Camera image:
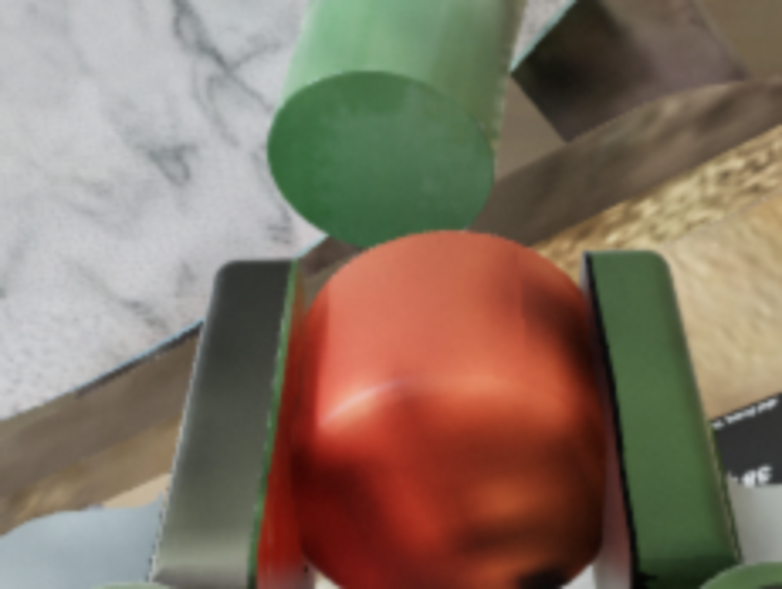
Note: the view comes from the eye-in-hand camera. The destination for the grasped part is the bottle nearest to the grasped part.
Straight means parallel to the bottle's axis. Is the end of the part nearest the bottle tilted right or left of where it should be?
left
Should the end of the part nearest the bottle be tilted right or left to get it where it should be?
right
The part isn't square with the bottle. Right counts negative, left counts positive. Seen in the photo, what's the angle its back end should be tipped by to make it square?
6°
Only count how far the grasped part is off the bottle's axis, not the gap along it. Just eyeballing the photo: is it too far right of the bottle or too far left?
It's too far right.
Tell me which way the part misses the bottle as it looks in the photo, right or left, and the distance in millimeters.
Right, 9 millimeters
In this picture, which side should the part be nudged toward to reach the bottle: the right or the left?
It should be nudged toward the left.
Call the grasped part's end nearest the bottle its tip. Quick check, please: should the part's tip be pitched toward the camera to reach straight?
Yes
